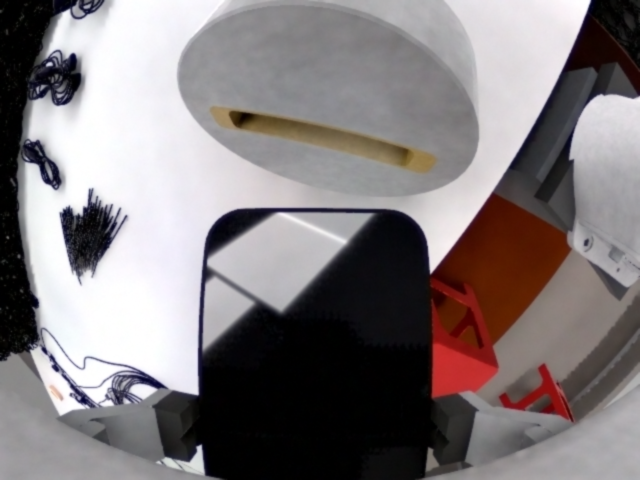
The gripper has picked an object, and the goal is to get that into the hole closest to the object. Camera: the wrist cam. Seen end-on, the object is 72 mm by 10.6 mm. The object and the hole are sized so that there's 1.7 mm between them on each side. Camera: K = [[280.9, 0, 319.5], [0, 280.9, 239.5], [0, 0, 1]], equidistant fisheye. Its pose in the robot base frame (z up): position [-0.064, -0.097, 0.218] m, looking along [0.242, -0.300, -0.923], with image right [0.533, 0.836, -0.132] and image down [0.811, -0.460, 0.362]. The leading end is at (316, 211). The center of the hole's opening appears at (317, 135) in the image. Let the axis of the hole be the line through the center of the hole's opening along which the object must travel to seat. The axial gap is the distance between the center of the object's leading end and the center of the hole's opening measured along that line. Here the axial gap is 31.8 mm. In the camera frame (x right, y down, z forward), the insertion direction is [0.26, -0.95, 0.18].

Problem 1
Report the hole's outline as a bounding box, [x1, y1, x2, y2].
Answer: [226, 109, 416, 167]
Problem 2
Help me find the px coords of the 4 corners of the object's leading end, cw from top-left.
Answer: (227, 206), (405, 207), (398, 217), (235, 216)
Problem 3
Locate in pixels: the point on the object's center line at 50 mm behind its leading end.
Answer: (314, 369)
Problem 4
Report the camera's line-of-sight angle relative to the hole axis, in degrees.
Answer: 60°
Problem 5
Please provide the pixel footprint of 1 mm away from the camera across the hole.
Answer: 1.3
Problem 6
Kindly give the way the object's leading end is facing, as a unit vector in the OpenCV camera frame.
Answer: [0.01, -0.96, 0.28]
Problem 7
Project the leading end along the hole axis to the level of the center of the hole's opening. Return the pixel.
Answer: (339, 131)
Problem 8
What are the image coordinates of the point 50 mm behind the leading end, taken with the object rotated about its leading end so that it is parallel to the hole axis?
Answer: (274, 359)
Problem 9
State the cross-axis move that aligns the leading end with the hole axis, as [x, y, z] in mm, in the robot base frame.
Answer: [-3.4, -8.2, -5.4]
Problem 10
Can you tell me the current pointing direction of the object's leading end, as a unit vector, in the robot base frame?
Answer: [-0.71, 0.36, -0.60]
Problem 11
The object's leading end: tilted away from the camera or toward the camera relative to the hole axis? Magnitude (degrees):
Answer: Away, 8°
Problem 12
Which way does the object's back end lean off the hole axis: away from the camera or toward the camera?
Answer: Toward
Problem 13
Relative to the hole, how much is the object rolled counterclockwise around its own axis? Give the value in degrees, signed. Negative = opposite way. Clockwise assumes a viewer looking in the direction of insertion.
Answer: 0
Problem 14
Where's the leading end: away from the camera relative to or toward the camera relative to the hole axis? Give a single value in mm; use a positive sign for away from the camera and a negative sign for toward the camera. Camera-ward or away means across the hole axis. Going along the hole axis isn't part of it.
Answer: -7
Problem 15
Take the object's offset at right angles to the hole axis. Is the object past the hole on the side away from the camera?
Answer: No
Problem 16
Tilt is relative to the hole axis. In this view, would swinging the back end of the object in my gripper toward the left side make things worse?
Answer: No
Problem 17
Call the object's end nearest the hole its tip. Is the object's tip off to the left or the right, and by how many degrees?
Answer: The left, 14°
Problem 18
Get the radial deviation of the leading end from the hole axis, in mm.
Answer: 10 mm
